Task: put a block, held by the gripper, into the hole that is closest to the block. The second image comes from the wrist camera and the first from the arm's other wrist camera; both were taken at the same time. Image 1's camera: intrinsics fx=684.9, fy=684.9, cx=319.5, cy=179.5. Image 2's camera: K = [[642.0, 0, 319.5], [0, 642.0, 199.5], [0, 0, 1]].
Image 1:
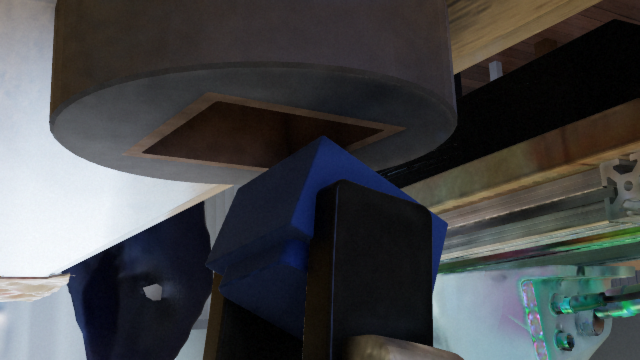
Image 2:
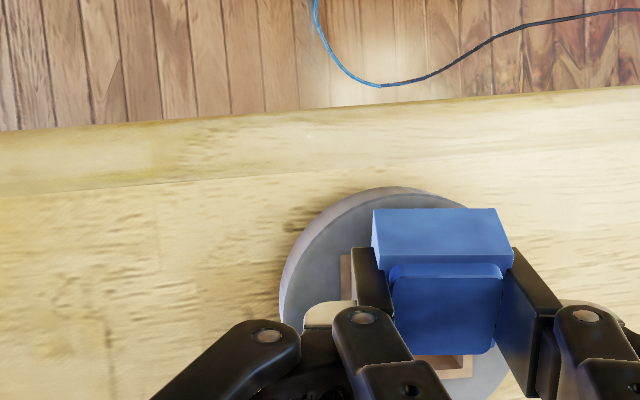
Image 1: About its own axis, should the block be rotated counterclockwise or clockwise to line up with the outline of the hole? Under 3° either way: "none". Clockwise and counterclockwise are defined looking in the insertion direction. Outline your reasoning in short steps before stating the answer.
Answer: Across its leading end, its midline runs from [276, 163] to [395, 243]
Matched to the hole, that would run from [276, 163] to [395, 243]
So it's rolled about 0°
Answer: none
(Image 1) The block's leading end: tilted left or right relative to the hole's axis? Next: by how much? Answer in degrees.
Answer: Right, 19°
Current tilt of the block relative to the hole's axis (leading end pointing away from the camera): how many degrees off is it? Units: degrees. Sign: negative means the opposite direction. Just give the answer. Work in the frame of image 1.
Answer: +21
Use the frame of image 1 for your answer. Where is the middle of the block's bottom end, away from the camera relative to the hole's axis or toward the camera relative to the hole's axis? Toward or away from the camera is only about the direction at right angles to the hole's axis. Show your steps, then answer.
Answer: Image 1: leading end at [338, 205], hole at [259, 142]
Image 2: leading end at [428, 255], hole at [407, 317]
Let g be the gap along the axis, d the offset away from image 1's camera, and s the offset to the right in image 1
s ≈ 15.0 mm
In image 1 it looks 13.0 mm out along the axis: 0.96 g + 0.28 d - 0.02 s = 13.0
In image 2 it looks 15.2 mm across the axis (right is positive): 1.0 d + 0.09 s = 15.2
Solving: g = 9.8 mm, d = 13.8 mm
Answer: Away
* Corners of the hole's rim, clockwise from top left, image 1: [140, 153], [217, 100], [385, 130], [288, 170]
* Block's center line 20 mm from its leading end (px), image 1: [309, 292]
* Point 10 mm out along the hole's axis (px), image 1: [260, 194]
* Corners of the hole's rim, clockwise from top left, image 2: [350, 264], [463, 258], [463, 368], [352, 376]
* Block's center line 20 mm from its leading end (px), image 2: [441, 307]
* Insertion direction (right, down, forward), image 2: [-0.12, -0.12, 0.99]
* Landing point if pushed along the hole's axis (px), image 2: [419, 248]
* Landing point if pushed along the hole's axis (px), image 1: [336, 158]
